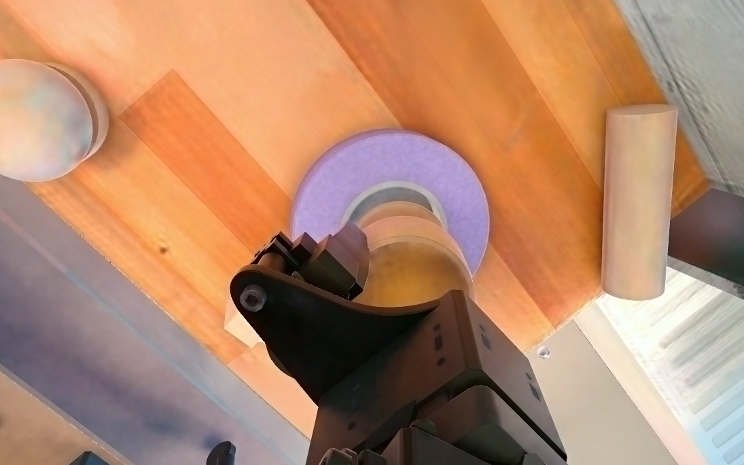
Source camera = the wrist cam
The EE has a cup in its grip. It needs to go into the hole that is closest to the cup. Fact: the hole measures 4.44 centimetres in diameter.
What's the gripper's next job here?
Swing the cup's tail end 12° to the right, pivoting on its leading end. Move the cup 2.9 mm toward the top of the picture. Then guide it straight in.

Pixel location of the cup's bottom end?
[399, 249]

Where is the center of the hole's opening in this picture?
[394, 235]

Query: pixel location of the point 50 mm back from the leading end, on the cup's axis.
[404, 295]

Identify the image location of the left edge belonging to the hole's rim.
[344, 238]

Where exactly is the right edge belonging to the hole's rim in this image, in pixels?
[442, 232]

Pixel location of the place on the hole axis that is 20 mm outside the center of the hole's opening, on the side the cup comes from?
[405, 250]

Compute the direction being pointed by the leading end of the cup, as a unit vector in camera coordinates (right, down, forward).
[0.03, -0.29, 0.96]

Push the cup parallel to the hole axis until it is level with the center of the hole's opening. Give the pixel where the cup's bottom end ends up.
[393, 241]

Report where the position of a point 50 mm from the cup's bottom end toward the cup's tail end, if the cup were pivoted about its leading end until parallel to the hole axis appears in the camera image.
[433, 297]
